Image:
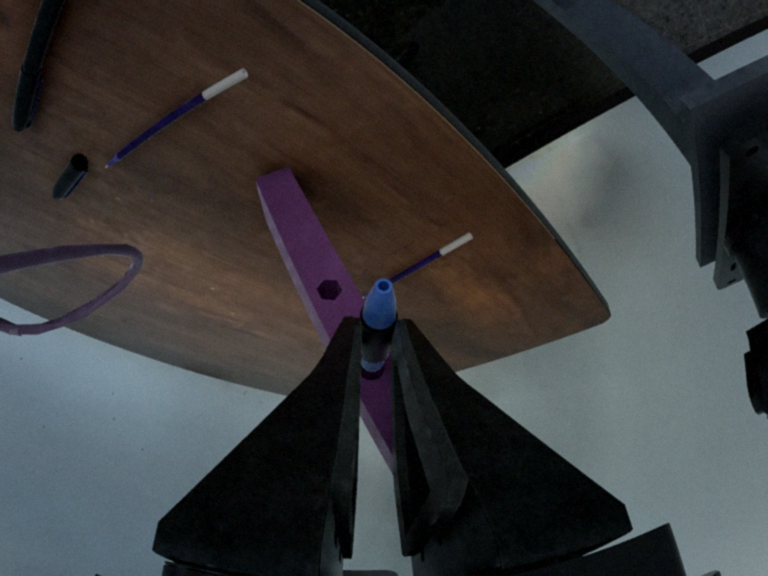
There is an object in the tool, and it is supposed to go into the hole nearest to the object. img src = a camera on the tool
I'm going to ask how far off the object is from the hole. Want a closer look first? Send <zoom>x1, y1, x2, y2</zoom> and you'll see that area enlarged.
<zoom>340, 300, 450, 410</zoom>
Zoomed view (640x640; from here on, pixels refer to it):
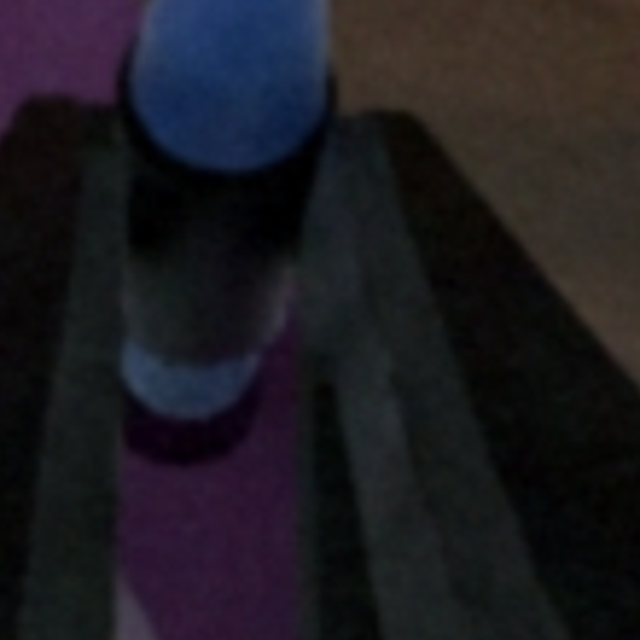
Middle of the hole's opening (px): (179, 385)
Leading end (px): (186, 355)
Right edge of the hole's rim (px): (262, 396)
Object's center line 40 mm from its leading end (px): (230, 72)
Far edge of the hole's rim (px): (189, 307)
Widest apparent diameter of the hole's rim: 169 px
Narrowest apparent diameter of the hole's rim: 158 px
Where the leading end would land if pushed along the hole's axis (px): (179, 413)
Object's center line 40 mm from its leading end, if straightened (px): (223, 79)

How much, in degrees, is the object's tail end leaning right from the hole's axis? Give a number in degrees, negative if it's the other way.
0

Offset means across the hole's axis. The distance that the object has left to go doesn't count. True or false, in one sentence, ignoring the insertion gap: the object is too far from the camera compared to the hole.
False, it is not too far from the camera.

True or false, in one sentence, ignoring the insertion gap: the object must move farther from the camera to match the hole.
True, it must move farther from the camera.
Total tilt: 1°
